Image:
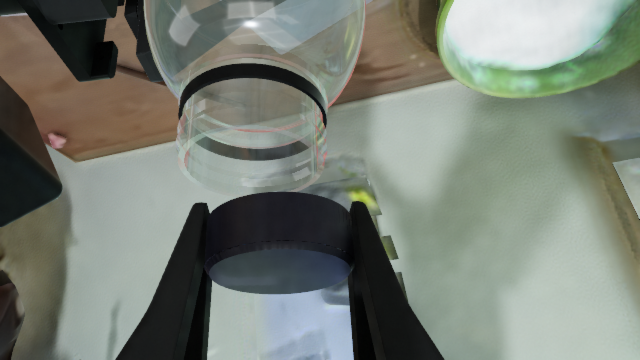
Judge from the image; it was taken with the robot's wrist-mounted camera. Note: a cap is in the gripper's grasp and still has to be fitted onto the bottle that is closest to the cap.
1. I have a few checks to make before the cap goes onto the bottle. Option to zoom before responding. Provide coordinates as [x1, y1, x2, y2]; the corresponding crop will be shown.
[160, 30, 460, 330]
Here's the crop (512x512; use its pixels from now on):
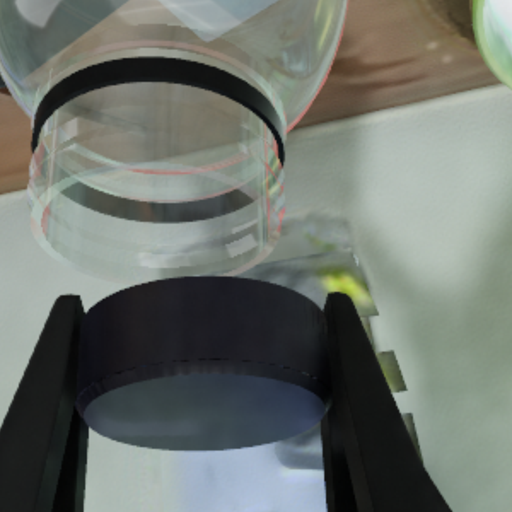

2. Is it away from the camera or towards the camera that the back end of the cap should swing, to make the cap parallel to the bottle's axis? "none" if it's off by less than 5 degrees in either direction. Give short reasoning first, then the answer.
If it were straight, the cap would be seen about 67° from end-on
It's seen about 66° from end-on
Its back end leans 67 - 66 = 1° towards the camera, so its leading end points away from the camera
So: none

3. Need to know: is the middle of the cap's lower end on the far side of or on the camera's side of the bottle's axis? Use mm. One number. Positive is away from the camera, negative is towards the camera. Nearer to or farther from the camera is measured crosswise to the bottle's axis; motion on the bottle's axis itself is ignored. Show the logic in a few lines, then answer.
Leading end at (204, 332), bottle at (157, 233)
Gap along the axis ≈ 9.6 mm
Pushed straight on, it lands at (205, 278)
Its miss has a component of 43.7 px away from the camera
Scale that way ≈ 3.05 px/mm
Offset = 43.7 / 3.05 = 14.3 mm
So: 14.3

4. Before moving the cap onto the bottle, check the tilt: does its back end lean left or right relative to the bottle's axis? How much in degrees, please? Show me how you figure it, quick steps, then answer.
Leading end at (204, 332)
10 mm back along its center line: (205, 392)
If it were straight, that would be at (204, 392)
The difference has a component of 1.3 px right
At about 6.57 px/mm, that's 1.3 / 6.57 = 0.2 mm
Its back end leans asin(0.2 / 10) = 1° that way, so its leading end points left
So: Right, 1 degree

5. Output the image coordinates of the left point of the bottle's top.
(29, 229)

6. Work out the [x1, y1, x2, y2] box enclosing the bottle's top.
[29, 162, 280, 287]

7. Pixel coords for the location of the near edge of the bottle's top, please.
(155, 162)

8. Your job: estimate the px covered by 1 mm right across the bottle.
6.8

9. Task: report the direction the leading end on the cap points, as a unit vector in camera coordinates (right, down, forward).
[-0.05, -0.88, 0.48]

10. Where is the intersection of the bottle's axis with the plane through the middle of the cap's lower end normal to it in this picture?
(154, 291)
